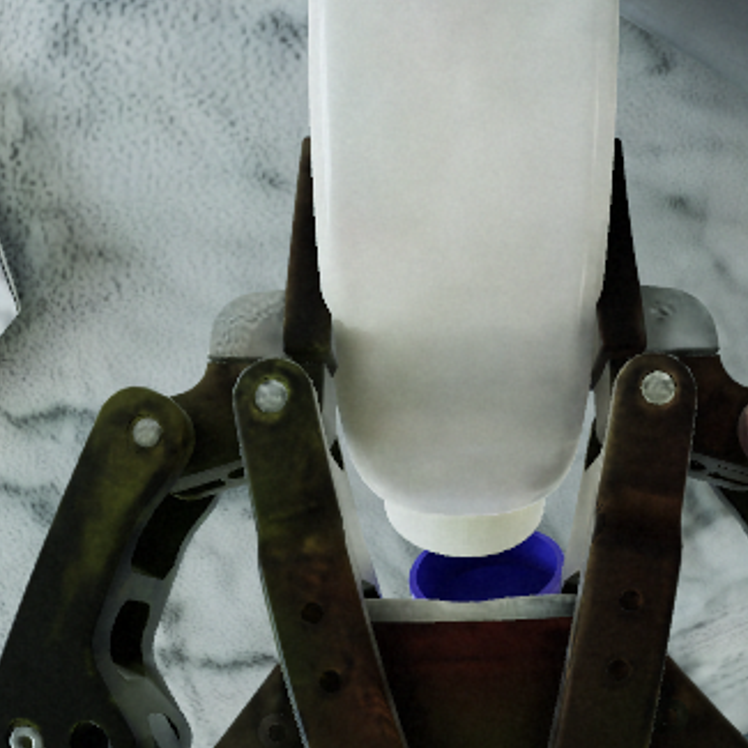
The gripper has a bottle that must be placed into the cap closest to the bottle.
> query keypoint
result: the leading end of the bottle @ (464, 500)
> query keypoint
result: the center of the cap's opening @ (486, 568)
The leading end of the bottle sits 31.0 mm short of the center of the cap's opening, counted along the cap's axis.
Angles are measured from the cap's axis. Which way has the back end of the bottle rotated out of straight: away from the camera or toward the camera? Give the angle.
Toward the camera, 13°
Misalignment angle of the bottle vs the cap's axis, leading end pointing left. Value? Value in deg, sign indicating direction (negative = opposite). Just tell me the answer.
8
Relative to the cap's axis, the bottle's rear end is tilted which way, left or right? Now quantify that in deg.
Right, 8 degrees
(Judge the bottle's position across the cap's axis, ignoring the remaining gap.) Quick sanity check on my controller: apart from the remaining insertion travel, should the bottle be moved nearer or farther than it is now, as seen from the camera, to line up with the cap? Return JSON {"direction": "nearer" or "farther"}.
{"direction": "farther"}
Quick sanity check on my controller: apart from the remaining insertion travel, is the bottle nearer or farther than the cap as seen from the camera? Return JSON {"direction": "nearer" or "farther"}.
{"direction": "nearer"}
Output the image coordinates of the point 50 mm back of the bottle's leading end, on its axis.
(462, 303)
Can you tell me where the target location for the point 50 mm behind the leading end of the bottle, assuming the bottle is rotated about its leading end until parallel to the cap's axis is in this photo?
(422, 284)
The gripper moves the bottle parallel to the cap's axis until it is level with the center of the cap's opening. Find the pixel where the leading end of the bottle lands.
(487, 608)
